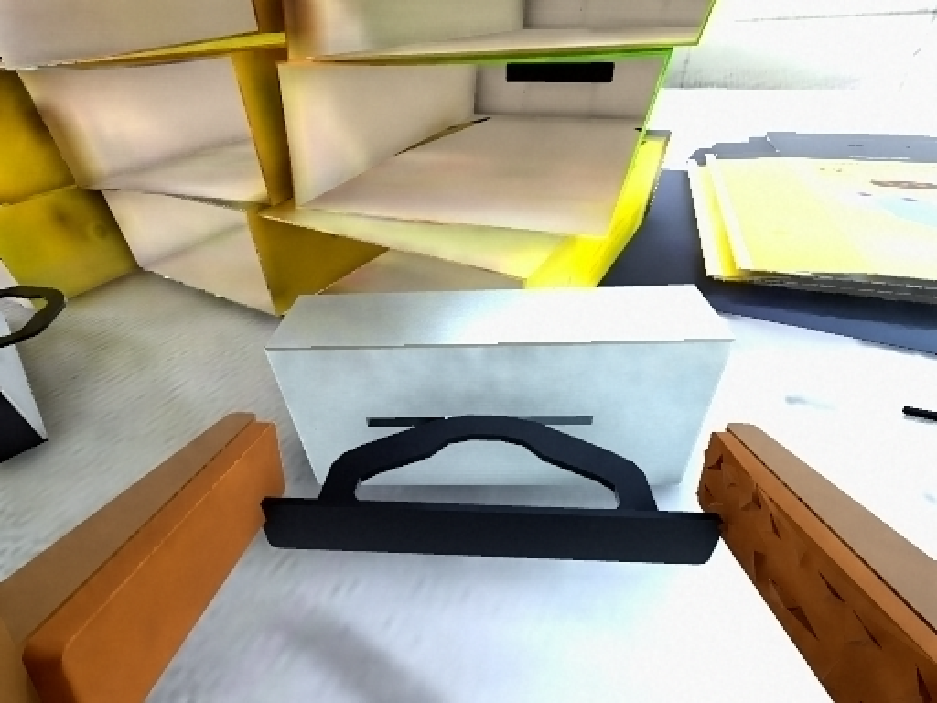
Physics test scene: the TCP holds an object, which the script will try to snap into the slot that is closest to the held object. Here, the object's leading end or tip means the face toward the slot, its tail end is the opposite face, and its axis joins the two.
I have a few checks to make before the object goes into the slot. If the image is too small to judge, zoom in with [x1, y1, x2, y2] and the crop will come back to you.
[240, 190, 750, 700]
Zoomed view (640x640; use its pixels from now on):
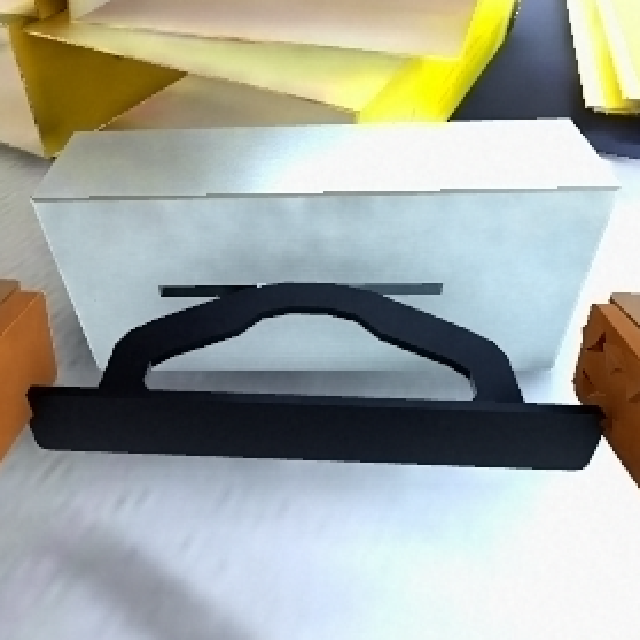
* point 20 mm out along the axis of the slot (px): [296, 385]
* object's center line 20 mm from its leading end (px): [307, 398]
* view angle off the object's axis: 41°
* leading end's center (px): [309, 286]
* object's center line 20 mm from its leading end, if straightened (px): [309, 407]
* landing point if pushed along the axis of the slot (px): [309, 230]

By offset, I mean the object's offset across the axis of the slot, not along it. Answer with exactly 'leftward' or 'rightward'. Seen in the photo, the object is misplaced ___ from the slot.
rightward

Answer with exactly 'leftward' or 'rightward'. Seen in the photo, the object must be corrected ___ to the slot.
leftward

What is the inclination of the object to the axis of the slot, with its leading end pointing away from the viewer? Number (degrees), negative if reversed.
5
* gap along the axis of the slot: 13 mm

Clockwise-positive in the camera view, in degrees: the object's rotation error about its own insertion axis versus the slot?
2°

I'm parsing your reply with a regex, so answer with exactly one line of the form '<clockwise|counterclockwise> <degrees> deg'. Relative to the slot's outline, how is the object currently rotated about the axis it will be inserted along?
clockwise 2 deg
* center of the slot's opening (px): [298, 290]

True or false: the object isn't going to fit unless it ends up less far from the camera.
False

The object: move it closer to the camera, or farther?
Farther
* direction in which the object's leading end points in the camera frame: [0.05, -0.53, 0.85]
